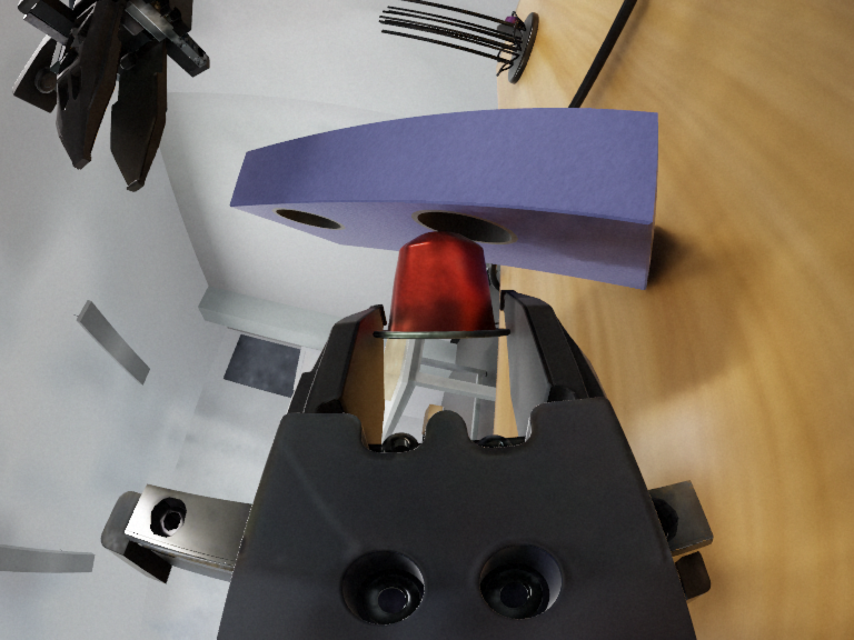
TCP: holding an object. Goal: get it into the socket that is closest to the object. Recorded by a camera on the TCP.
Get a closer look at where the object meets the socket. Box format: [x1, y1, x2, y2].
[350, 100, 610, 360]
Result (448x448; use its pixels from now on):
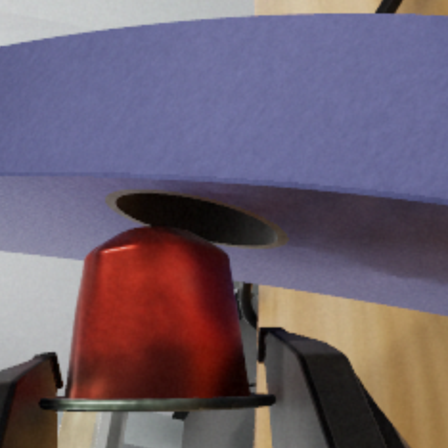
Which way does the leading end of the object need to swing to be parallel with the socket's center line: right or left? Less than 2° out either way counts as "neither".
Right
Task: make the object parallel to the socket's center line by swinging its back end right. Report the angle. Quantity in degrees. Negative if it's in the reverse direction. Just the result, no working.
-14
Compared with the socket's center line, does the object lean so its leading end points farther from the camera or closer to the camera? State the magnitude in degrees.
1° farther
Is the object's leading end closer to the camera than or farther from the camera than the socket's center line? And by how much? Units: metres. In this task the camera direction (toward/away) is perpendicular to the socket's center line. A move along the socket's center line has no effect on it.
0.0040 m closer
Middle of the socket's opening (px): [196, 221]
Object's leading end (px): [154, 234]
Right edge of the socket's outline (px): [276, 240]
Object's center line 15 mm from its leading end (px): [156, 327]
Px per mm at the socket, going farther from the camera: 1.4
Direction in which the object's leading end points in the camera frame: [-0.02, -1.00, 0.00]
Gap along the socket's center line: 0.0046 m
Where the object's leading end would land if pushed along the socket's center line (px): [160, 207]
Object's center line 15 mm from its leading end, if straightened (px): [133, 325]
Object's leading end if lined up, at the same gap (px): [190, 247]
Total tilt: 14°
